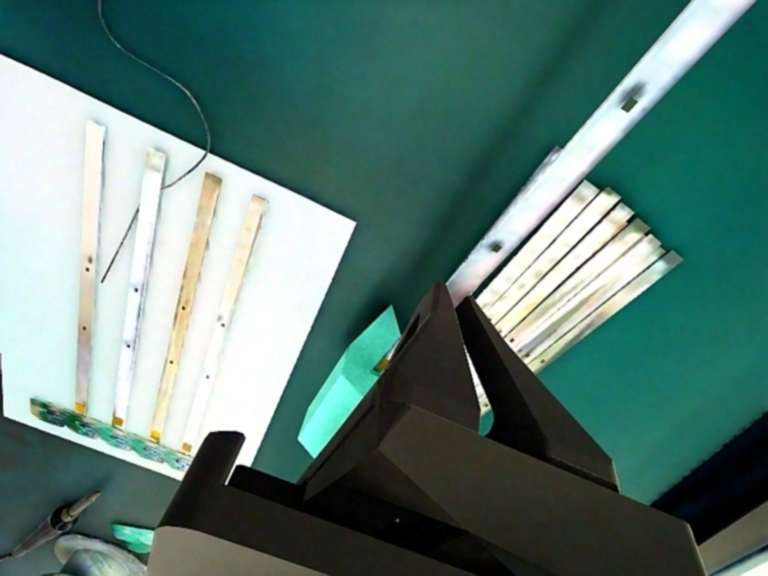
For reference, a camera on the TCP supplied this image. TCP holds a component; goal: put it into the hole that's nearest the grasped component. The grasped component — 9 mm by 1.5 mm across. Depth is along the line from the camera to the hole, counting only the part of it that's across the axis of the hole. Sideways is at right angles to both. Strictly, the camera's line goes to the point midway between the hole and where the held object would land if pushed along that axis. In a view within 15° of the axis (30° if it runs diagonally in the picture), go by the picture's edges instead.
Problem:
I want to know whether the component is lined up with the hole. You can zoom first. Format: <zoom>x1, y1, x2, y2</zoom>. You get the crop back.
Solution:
<zoom>340, 350, 440, 450</zoom>
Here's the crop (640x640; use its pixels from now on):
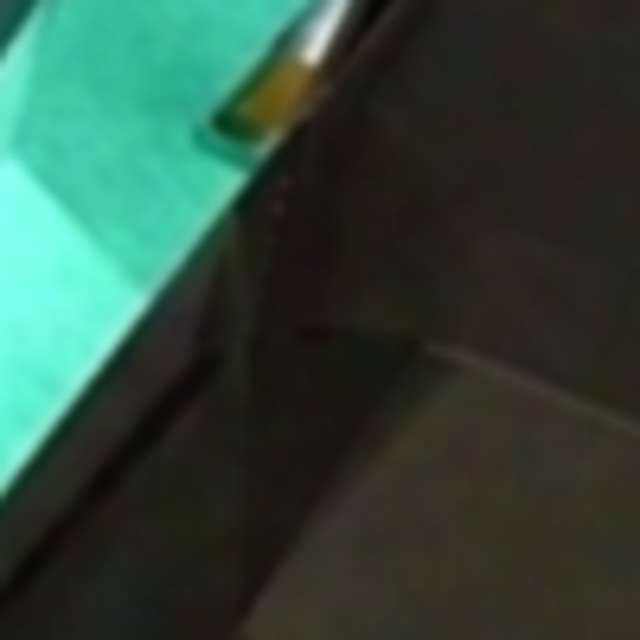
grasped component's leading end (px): (265, 142)
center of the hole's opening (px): (252, 164)
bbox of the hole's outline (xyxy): [190, 123, 312, 205]
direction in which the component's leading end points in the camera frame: [-0.39, 0.56, 0.73]
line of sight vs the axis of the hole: 51°
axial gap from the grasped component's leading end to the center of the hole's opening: 2.2 mm
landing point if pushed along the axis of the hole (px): (251, 161)
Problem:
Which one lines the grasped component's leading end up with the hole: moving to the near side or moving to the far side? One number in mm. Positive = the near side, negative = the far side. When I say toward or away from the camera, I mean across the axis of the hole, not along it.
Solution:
0.2
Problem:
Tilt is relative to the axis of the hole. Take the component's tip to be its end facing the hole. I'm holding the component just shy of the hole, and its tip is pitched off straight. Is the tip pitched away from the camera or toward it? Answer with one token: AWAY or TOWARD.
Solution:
AWAY
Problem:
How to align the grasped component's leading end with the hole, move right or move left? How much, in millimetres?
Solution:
right, 0.2 mm
